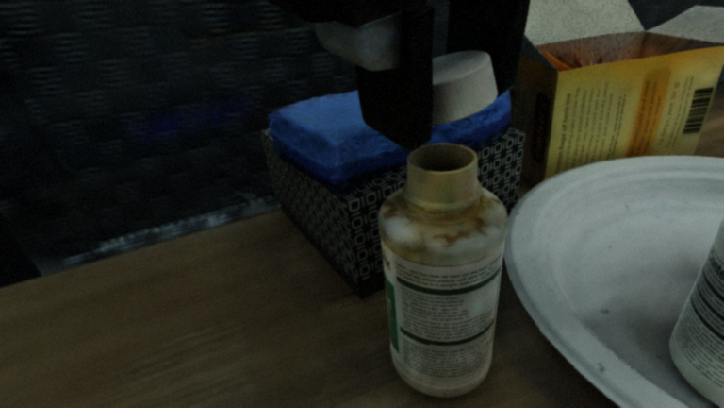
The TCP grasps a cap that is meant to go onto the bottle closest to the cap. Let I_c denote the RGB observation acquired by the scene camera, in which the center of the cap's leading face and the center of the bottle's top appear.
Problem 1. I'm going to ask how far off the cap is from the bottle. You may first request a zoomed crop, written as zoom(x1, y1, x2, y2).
zoom(360, 30, 520, 190)
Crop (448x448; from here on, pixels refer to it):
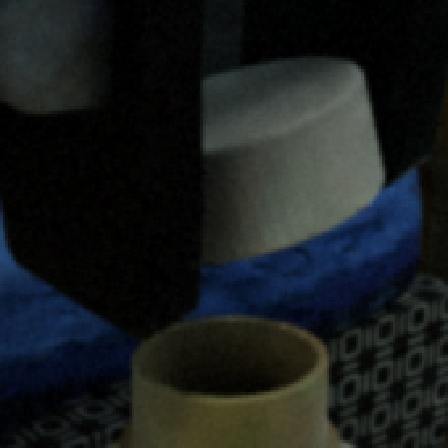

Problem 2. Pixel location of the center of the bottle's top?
(228, 355)

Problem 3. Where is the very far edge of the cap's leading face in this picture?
(247, 166)

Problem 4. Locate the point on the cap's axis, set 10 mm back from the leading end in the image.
(227, 115)

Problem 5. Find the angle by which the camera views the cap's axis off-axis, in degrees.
70

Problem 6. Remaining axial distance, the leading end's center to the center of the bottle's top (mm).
16 mm

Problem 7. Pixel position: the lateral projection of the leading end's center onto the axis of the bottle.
(229, 214)

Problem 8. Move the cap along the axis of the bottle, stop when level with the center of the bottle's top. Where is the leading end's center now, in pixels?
(246, 350)

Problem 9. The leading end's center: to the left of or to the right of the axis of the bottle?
right

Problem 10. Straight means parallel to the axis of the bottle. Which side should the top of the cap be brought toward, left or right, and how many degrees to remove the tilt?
Right, 13°

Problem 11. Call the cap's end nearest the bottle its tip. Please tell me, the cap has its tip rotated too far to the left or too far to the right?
Too far to the right.
